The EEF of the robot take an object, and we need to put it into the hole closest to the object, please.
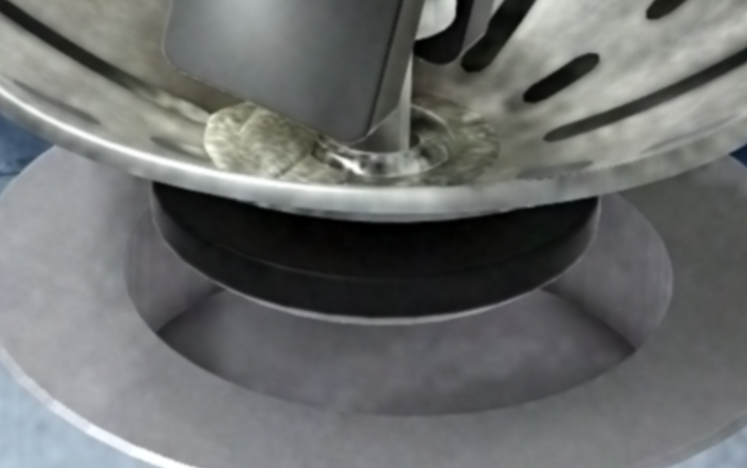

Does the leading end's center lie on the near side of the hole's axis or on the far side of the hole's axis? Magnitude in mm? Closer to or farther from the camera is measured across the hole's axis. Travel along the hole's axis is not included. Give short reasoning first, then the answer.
Leading end at (373, 239), hole at (398, 267)
Gap along the axis ≈ 2.4 mm
Pushed straight in, it lands at (373, 261)
Its miss has a component of 5.0 px to the far side
Scale that way ≈ 5.52 px/mm
Offset = 5.0 / 5.52 = 0.9 mm
Final answer: 0.9 mm to the far side
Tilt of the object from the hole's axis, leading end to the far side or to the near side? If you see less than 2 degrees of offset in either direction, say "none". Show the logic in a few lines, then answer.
If it were straight, the object would be seen about 59° from end-on
It's seen about 63° from end-on
Its top leans 63 - 59 = 4° to the far side, so its leading end points to the near side
Final answer: Near side
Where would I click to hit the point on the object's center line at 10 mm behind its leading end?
(377, 143)
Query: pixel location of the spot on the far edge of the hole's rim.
(402, 131)
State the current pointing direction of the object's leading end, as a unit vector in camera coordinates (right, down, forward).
[-0.03, 0.90, 0.44]
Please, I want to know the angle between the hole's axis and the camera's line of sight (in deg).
59
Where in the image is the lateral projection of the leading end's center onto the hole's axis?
(399, 245)
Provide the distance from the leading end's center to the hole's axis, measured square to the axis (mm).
2.5
